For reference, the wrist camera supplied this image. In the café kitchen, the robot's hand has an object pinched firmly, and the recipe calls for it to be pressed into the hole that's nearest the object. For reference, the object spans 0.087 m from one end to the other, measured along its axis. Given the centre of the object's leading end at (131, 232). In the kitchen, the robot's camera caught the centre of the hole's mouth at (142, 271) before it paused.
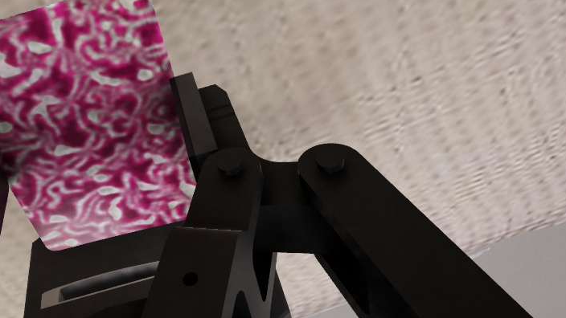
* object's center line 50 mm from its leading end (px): (82, 121)
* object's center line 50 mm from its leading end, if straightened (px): (80, 122)
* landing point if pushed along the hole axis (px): (148, 270)
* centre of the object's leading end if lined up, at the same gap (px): (124, 233)

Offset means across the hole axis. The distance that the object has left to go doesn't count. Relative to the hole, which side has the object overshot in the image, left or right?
Right

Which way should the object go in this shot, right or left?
It should go left.

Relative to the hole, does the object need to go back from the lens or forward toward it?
Back from the lens, 1.1 mm.

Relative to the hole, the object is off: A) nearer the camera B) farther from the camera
A

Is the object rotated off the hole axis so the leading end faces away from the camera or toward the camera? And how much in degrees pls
toward, 0.2 degrees
